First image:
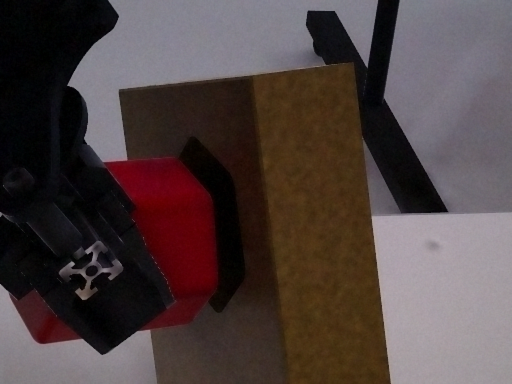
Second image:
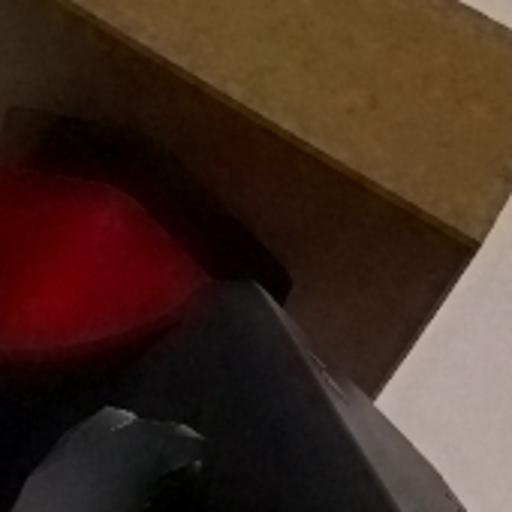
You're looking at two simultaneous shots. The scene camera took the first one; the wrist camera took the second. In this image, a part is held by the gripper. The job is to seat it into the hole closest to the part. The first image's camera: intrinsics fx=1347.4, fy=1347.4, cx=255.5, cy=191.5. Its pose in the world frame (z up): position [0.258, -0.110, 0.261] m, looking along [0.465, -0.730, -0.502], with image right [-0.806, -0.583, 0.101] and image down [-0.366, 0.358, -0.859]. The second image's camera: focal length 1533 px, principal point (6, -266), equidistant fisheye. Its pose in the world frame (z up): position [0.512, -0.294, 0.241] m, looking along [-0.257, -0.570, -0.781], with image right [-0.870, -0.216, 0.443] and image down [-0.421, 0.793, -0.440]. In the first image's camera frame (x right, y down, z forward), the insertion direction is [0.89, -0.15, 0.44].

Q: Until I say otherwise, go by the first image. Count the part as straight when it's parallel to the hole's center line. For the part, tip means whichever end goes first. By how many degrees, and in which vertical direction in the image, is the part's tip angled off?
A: 4° down
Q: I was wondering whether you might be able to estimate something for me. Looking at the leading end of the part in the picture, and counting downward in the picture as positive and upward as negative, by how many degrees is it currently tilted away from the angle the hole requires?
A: +4°
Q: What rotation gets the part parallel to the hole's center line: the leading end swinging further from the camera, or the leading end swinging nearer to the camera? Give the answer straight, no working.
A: nearer
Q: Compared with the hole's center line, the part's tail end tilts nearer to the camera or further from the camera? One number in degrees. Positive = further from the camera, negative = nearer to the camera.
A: -2
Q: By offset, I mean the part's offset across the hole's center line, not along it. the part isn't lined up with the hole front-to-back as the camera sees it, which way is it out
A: back, away from the camera
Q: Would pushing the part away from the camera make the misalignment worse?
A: Yes
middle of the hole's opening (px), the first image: (205, 224)
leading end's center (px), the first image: (186, 239)
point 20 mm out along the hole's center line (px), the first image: (133, 237)
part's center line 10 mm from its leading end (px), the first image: (150, 243)
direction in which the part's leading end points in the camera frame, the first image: [0.88, -0.08, 0.47]
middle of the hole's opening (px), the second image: (133, 240)
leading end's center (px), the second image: (100, 281)
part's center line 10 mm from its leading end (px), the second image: (57, 337)
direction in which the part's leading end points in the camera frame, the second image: [0.56, -0.47, 0.68]
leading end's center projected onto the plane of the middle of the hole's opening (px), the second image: (125, 249)
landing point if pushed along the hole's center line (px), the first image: (205, 236)
